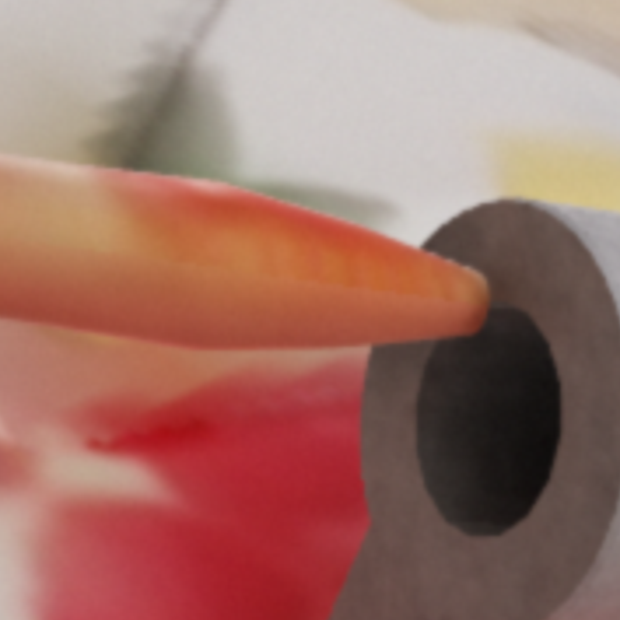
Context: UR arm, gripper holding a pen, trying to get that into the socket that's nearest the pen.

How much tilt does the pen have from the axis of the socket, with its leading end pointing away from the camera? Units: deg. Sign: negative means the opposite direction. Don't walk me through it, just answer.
-4
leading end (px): (471, 303)
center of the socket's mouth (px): (485, 418)
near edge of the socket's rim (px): (561, 428)
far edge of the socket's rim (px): (415, 408)
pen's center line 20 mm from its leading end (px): (205, 266)
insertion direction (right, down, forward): [0.86, 0.12, 0.50]
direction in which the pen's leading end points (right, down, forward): [0.89, 0.14, 0.44]
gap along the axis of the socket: 1.3 mm
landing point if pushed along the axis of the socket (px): (486, 304)
